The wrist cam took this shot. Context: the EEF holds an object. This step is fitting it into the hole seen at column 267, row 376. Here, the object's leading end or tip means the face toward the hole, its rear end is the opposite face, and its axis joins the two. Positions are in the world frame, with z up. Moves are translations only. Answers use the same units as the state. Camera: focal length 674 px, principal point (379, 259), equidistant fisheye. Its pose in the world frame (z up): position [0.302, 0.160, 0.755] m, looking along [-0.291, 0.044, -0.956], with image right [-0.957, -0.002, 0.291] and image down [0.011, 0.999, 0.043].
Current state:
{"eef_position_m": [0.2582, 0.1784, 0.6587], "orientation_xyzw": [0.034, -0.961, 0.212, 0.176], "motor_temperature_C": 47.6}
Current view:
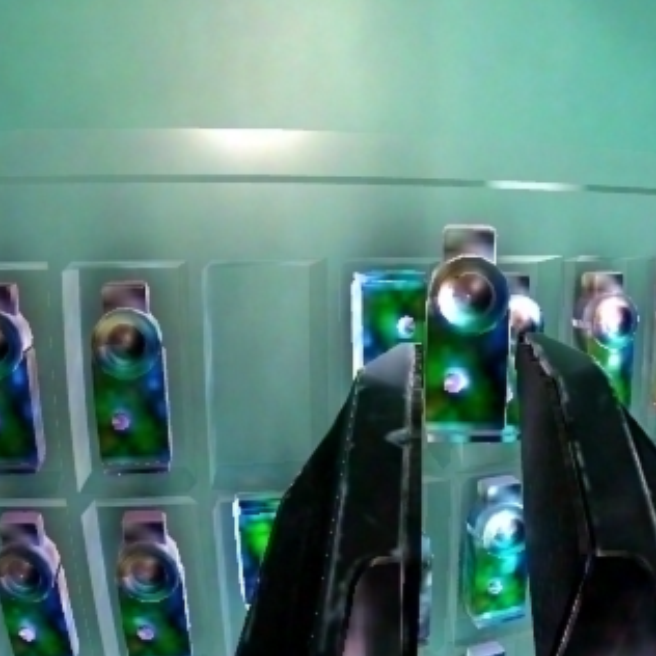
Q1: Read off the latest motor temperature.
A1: 47.6 C
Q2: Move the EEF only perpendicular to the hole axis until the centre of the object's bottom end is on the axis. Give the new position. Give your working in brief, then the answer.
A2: Now at [0.2582, 0.1784, 0.6587]
Move by [0.0298, 0.0097, 0.0000]
x: 0.2582 + 0.0298 = 0.2880
y: 0.1784 + 0.0097 = 0.1881
z: 0.6587 + 0.0000 = 0.6587
So: [0.2880, 0.1881, 0.6587]
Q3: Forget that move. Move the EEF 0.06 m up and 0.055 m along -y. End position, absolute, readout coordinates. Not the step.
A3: [0.2582, 0.1234, 0.7187]
